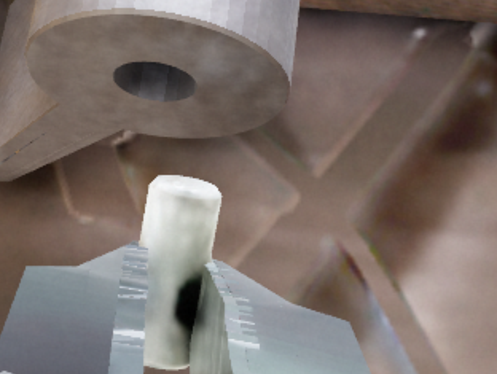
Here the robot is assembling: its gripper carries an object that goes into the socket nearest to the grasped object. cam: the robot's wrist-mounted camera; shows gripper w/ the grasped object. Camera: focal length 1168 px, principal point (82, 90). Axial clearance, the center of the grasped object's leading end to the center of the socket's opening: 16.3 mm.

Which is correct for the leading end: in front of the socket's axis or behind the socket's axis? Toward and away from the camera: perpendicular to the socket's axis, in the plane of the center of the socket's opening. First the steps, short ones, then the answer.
Leading end at (187, 183), socket at (154, 81)
Gap along the axis ≈ 16.3 mm
Pushed straight in, it lands at (203, 67)
Its miss has a component of 22.1 px toward the viewer
Scale that way ≈ 3.47 px/mm
Offset = 22.1 / 3.47 = 6.4 mm
So: In front
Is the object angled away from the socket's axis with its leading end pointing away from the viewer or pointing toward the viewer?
Toward
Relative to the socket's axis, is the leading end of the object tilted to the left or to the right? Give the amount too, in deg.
Right, 1 degree
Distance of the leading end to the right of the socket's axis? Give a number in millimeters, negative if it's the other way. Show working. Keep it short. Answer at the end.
Leading end at (187, 183), socket at (154, 81)
Gap along the axis ≈ 16.3 mm
Pushed straight in, it lands at (203, 67)
Its miss has a component of 46.2 px to the right
Scale that way ≈ 7.64 px/mm
Offset = 46.2 / 7.64 = 6.0 mm
So: 6.0
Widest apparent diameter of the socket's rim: 85 px
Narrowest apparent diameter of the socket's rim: 38 px
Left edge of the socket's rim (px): (112, 75)
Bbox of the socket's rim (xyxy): [113, 61, 196, 101]
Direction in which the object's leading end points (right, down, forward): [0.16, -0.98, -0.15]
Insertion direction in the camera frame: [0.17, -0.89, 0.43]
